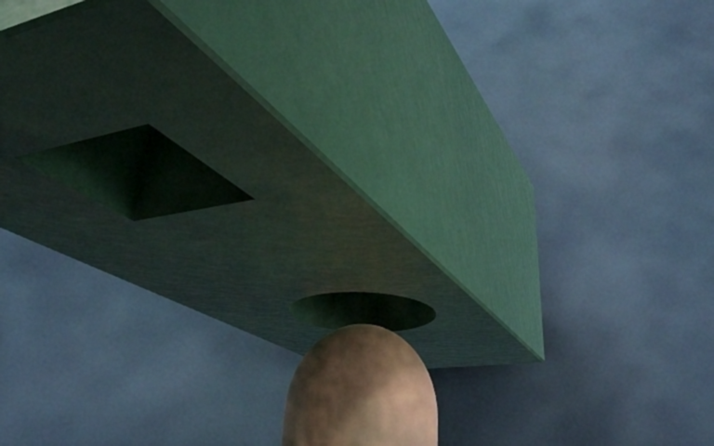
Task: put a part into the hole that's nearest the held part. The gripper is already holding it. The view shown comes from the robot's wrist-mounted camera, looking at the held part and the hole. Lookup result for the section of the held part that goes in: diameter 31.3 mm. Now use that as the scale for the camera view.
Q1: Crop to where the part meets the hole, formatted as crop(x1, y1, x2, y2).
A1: crop(200, 126, 520, 446)
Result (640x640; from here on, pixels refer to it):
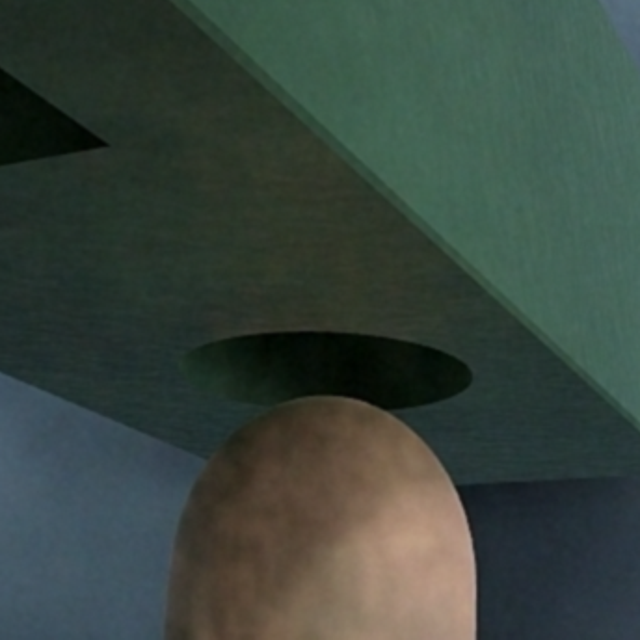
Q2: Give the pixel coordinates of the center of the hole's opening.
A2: (325, 375)
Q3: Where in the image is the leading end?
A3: (331, 404)
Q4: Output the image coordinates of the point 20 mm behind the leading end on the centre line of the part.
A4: (321, 589)
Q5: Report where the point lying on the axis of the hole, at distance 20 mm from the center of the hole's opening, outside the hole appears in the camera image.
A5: (318, 557)
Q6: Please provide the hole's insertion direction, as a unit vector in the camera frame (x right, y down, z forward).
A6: [0.04, -0.92, 0.39]
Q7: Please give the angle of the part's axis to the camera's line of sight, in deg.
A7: 69°
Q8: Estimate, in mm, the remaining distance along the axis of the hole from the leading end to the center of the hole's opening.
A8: 4.1 mm
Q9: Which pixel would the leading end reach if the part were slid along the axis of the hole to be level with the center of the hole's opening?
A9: (332, 367)
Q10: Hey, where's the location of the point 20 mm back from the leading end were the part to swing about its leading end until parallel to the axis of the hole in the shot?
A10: (324, 593)
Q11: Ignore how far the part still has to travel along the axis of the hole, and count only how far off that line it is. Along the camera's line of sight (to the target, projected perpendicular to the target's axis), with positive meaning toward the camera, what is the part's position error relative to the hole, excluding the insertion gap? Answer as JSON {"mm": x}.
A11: {"mm": 3.4}
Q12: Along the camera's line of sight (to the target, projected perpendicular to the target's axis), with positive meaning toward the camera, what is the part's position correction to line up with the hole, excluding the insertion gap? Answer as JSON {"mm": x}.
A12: {"mm": -3.4}
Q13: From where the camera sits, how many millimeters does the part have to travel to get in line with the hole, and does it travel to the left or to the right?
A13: 0.7 mm, to the left
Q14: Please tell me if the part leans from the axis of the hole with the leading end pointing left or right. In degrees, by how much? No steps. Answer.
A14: Right, 1°
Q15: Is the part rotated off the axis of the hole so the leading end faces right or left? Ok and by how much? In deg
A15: Right, 1°
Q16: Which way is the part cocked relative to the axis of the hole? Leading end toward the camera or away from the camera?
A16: Away
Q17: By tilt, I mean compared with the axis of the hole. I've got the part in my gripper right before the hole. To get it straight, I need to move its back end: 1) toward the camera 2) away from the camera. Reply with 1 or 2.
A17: 2
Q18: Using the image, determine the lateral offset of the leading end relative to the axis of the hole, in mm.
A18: 3.5 mm
